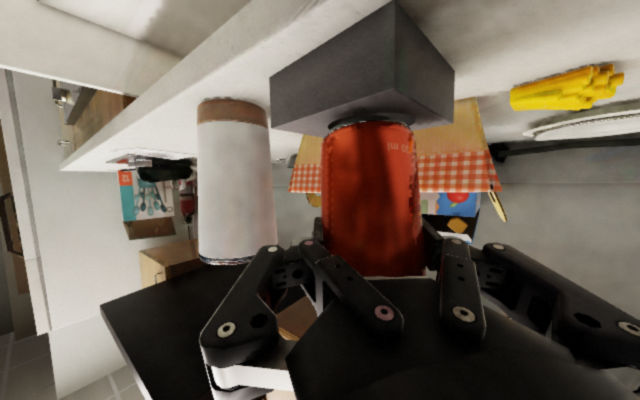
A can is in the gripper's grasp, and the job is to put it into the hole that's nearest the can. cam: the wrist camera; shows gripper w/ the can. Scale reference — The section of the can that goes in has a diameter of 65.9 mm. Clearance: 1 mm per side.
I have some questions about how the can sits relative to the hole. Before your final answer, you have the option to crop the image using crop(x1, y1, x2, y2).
crop(240, 10, 540, 310)
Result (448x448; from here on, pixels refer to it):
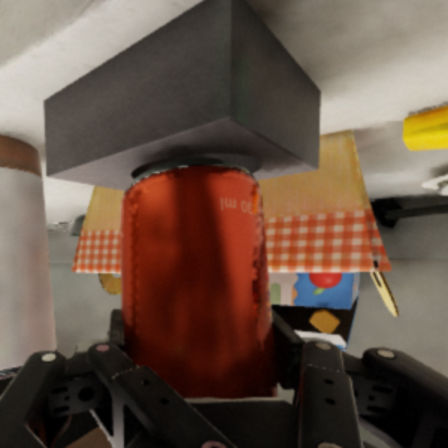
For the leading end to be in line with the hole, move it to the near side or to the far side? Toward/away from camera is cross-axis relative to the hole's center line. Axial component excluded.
Far side
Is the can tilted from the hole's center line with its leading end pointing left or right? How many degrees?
Left, 2 degrees
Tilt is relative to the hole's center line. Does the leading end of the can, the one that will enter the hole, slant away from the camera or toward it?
away
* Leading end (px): [187, 184]
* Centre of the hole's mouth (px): [194, 172]
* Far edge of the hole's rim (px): [193, 185]
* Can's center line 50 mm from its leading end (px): [192, 285]
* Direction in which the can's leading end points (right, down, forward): [-0.02, -0.99, 0.15]
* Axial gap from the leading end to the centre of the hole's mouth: 9.6 mm
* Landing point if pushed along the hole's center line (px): [186, 164]
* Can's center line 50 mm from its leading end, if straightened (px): [187, 286]
